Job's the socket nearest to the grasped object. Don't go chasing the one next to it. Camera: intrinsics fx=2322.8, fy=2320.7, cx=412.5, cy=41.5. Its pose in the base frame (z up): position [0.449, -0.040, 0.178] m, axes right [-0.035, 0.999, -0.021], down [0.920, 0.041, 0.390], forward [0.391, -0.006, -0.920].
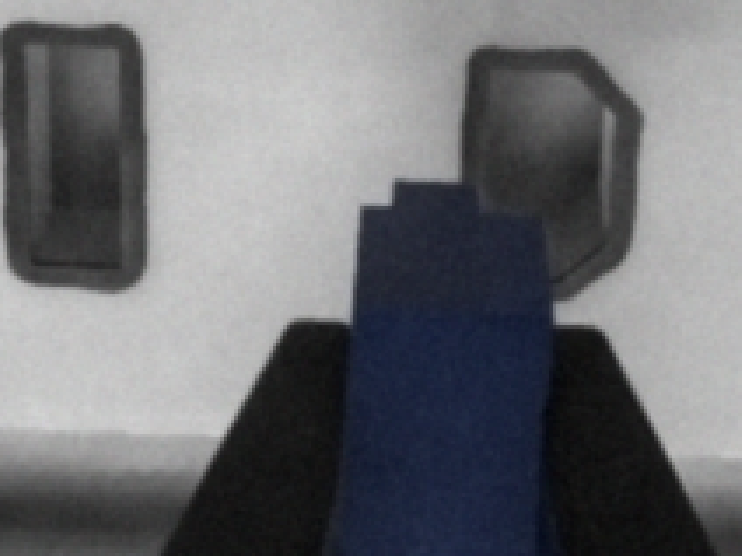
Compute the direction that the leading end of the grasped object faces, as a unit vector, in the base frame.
[0.08, -0.01, -1.00]
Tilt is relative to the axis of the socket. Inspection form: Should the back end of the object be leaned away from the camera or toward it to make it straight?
The back end should be leaned 4.4° away from the camera.
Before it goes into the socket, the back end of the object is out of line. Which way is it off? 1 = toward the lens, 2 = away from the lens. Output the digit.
1
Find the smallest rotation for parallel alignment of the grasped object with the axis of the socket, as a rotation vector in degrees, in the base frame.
[0, 4, 0]
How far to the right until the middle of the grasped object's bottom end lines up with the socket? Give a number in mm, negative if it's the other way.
8.1
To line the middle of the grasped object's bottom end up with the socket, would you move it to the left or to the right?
Right
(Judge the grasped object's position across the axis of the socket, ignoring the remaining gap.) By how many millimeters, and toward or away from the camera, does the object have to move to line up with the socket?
1.9 mm toward the camera.
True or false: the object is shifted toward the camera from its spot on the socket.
False
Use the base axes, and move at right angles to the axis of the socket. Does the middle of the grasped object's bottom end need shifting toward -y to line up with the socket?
No
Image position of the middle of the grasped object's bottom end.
[443, 285]
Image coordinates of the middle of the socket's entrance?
[548, 179]
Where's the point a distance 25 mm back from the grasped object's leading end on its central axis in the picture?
[443, 449]
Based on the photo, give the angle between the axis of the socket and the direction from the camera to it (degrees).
26.4°
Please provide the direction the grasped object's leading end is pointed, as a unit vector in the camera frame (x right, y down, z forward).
[0.01, -0.32, 0.95]
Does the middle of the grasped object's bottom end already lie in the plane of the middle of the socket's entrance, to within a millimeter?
No
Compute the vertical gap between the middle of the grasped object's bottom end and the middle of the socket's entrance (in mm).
13.2 mm
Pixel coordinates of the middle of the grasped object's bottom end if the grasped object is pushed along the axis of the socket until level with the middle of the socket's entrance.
[445, 204]
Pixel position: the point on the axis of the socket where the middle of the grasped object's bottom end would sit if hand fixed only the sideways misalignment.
[553, 259]
